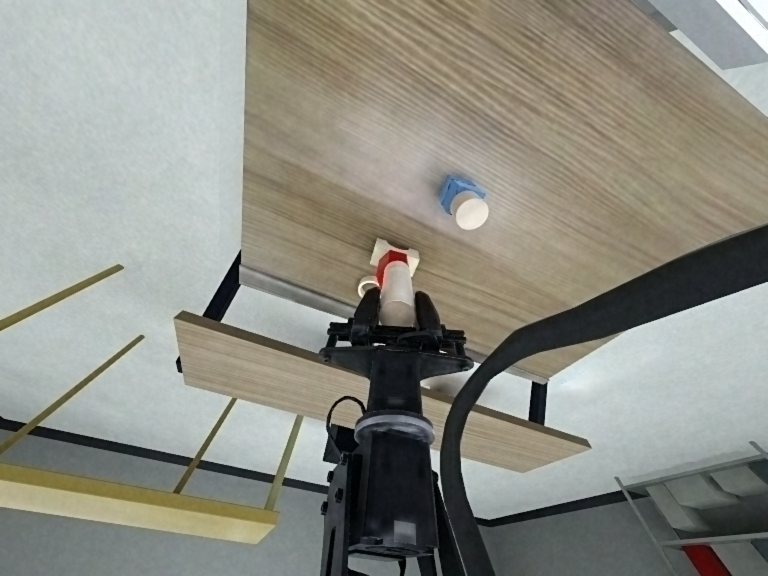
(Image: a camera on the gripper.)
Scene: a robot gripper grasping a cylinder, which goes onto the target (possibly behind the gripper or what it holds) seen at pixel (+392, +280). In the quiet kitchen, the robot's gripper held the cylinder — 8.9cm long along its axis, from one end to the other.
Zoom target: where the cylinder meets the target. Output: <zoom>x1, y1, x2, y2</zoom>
<zoom>280, 200, 460, 380</zoom>
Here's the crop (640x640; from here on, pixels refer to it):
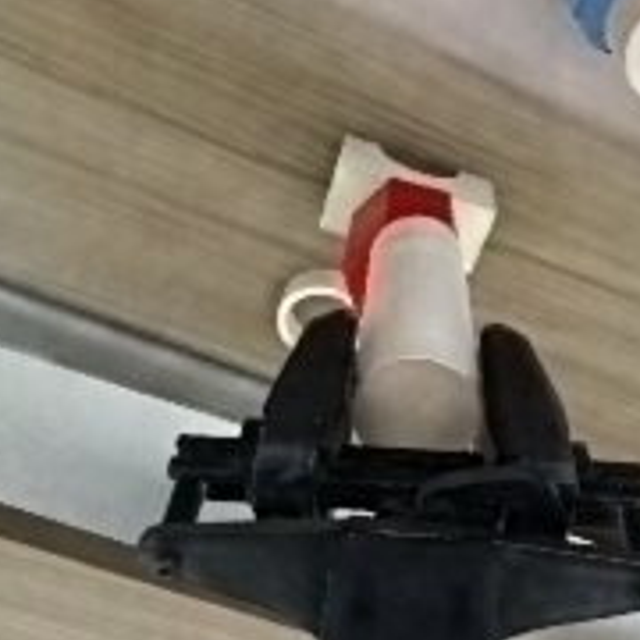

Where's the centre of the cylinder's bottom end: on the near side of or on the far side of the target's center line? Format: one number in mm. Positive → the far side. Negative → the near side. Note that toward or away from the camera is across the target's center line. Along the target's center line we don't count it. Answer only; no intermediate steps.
-13.8

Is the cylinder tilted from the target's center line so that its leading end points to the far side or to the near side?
far side

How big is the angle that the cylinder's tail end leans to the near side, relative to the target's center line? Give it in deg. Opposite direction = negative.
9

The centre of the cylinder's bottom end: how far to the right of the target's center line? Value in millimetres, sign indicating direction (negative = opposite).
4.7
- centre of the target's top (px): [401, 284]
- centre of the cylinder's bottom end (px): [416, 258]
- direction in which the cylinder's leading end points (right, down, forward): [0.07, -0.45, 0.89]
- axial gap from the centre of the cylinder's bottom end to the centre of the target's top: 4.8 mm
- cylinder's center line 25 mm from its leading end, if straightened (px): [415, 302]
